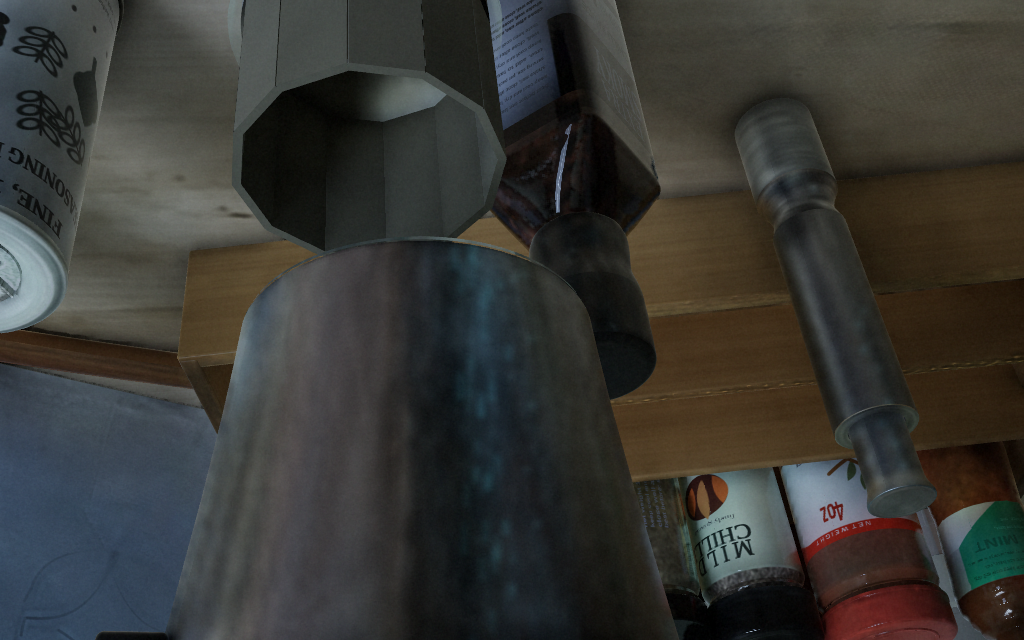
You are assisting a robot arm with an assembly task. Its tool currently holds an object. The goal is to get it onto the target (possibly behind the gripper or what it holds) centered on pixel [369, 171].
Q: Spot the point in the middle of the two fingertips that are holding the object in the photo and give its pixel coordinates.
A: (417, 634)
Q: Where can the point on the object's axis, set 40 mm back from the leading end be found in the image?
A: (420, 627)
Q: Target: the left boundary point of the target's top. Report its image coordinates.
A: (230, 174)
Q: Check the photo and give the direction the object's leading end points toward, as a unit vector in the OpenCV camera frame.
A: [-0.05, -0.84, 0.54]
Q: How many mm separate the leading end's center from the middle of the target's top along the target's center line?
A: 33.2 mm
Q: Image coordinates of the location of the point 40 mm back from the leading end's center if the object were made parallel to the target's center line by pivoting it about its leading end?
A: (432, 617)
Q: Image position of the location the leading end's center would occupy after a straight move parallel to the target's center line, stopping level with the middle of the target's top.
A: (409, 172)
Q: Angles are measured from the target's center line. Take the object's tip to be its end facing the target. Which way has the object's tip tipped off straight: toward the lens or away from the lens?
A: Toward the lens, by 4.8°.
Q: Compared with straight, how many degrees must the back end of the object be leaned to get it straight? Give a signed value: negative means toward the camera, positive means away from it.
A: -4.8°
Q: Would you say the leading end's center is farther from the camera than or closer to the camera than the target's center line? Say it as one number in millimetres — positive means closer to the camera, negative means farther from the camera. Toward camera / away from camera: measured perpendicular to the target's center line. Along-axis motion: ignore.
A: -0.3
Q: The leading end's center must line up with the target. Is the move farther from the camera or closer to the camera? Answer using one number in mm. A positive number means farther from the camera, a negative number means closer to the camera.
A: -0.3
